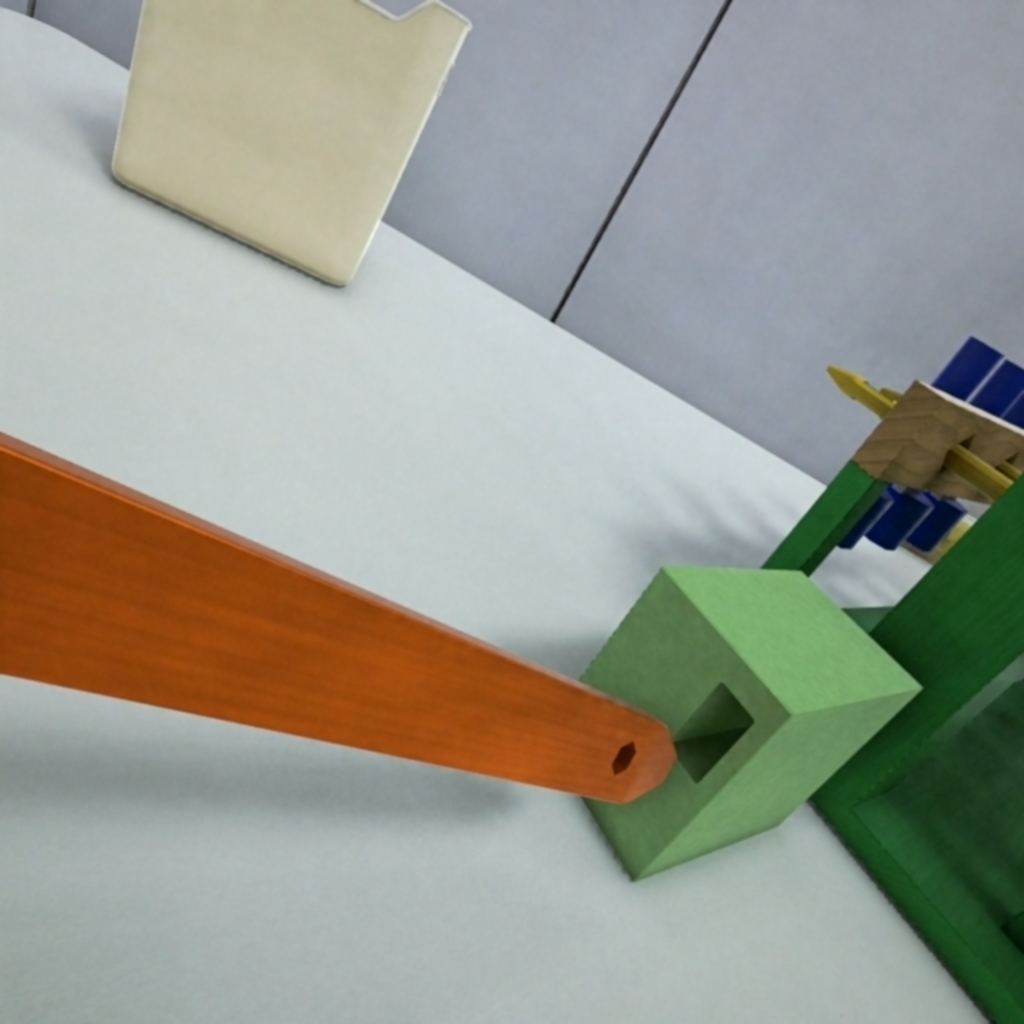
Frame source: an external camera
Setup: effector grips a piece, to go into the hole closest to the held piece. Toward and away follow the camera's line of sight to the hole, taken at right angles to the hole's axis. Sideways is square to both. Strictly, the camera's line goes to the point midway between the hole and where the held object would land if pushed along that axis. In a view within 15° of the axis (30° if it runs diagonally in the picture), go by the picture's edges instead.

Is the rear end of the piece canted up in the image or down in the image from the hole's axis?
Up

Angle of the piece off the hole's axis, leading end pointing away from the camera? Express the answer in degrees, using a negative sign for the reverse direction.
17

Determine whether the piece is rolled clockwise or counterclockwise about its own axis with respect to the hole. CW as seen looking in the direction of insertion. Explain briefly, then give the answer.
Across its leading end, its midline runs from (658, 782) to (675, 752)
Matched to the hole, that would run from (654, 777) to (680, 756)
So it's rolled about 21° counterclockwise
Answer: Counterclockwise
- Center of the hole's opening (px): (709, 733)
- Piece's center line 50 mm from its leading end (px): (498, 712)
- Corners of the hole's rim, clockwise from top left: (721, 680), (755, 721), (696, 785), (666, 744)
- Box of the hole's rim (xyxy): [666, 680, 755, 785]
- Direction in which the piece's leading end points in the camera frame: [0.56, 0.38, 0.73]
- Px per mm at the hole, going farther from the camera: 4.5
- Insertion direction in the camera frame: [0.75, 0.07, 0.66]
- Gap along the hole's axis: 13.8 mm
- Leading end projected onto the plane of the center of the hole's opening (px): (714, 755)
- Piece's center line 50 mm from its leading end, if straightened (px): (423, 826)
